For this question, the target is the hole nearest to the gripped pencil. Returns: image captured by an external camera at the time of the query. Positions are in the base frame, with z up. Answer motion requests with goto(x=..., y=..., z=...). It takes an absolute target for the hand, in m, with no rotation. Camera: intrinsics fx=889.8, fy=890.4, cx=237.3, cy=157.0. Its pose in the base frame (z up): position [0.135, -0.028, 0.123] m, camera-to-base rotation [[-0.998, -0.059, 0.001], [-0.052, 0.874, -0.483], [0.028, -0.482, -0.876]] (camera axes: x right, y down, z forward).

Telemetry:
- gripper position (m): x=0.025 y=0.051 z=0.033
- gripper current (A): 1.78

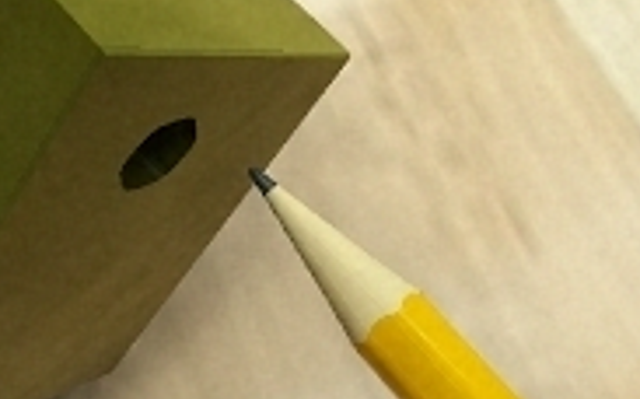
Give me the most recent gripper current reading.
1.78 A

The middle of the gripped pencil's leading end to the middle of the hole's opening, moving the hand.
goto(x=0.033, y=0.050, z=0.033)
